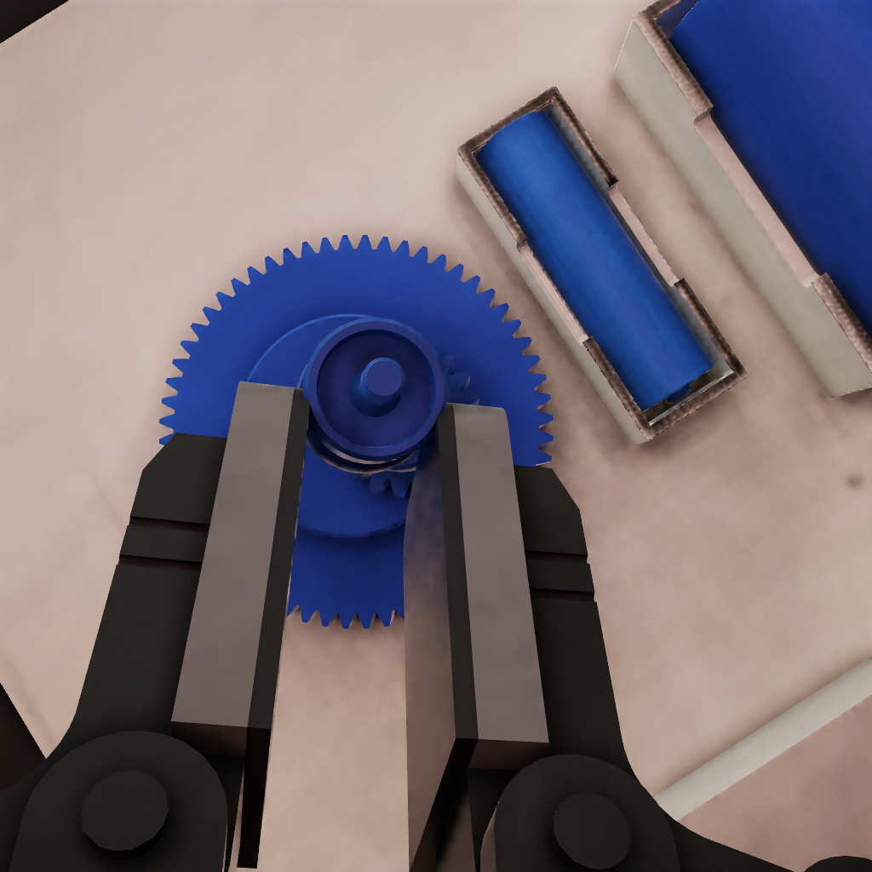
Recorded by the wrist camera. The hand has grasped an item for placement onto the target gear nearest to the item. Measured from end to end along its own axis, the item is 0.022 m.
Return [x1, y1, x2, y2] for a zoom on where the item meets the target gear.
[190, 330, 490, 630]
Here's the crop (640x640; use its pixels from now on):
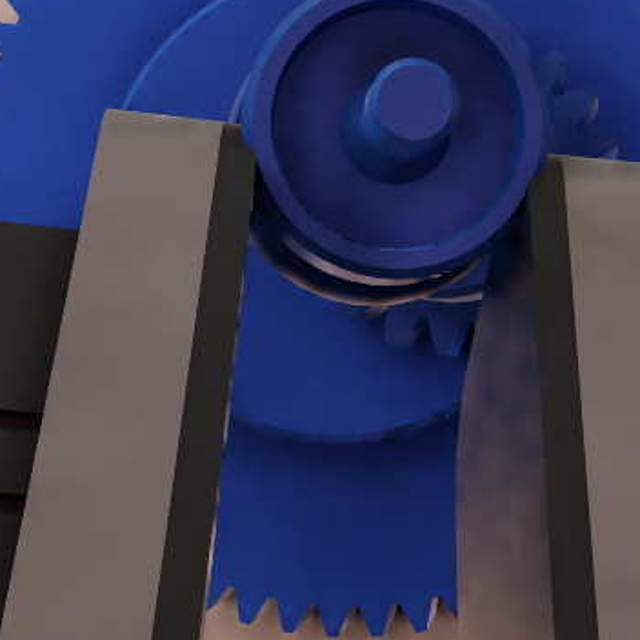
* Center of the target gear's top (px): (442, 170)
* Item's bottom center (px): (371, 160)
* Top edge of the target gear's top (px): (442, 42)
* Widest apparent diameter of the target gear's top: 257 px
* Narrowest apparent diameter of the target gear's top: 251 px
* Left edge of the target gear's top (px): (313, 170)
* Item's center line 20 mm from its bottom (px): (409, 109)
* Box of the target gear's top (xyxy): [315, 43, 570, 297]
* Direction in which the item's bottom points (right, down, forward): [-0.15, 0.07, 0.99]
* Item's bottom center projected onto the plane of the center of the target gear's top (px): (406, 195)
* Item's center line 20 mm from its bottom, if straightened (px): (325, 115)

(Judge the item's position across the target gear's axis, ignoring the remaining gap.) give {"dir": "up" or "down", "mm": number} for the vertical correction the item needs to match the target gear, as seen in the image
{"dir": "up", "mm": 1}

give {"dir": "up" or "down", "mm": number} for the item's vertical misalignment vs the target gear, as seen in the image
{"dir": "down", "mm": 1}

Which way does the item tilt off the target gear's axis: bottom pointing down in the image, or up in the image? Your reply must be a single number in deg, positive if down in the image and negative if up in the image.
+1

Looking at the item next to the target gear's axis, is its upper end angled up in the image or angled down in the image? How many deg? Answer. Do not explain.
Up, 1 degree

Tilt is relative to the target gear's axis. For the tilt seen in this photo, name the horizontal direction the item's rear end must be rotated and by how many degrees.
Left, 10°

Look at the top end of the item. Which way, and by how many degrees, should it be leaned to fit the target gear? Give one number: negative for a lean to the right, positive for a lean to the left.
+10°
